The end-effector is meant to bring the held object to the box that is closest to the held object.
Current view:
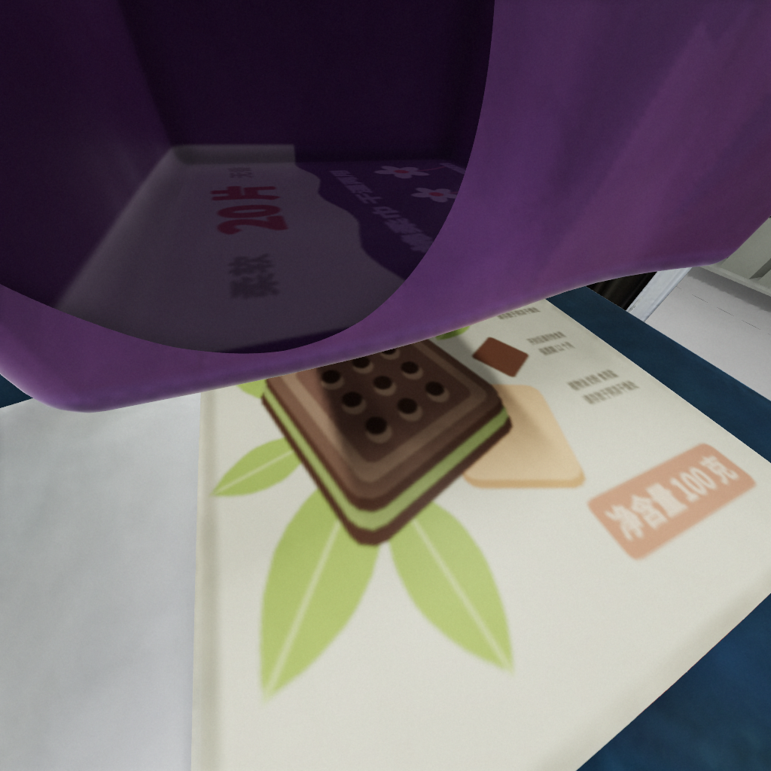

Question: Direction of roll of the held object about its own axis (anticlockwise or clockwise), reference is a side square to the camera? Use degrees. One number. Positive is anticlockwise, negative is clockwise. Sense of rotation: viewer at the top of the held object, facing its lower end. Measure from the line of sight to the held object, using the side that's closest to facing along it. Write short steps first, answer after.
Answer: Across its lower end, its midline runs from (146, 220) to (538, 194)
Square to the camera, that would run from (174, 193) to (578, 214)
So it's rolled about 21° anticlockwise
So: +21

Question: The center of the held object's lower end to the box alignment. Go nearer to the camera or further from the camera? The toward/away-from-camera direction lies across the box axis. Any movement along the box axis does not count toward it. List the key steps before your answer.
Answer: Lower end at (381, 204), box at (404, 318)
Gap along the axis ≈ 29.6 mm
Pushed straight on, it lands at (374, 341)
Its miss has a component of 26.1 px nearer to the camera
Scale that way ≈ 2.29 px/mm
Offset = 26.1 / 2.29 = 11.4 mm
So: Further

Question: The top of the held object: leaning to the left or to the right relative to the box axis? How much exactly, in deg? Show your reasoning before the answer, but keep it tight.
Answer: Lower end at (381, 204)
20 mm back along its center line: (387, 12)
If it were straight, that would be at (391, 12)
The difference has a component of 4.6 px to the left
At about 8.4 px/mm, that's 4.6 / 8.4 = 0.5 mm
Its top leans asin(0.5 / 20) = 1° that way, so its lower end points to the right
So: Left, 1°
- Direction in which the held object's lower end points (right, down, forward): [-0.05, 0.68, 0.73]
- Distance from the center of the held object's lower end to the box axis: 13.5 mm
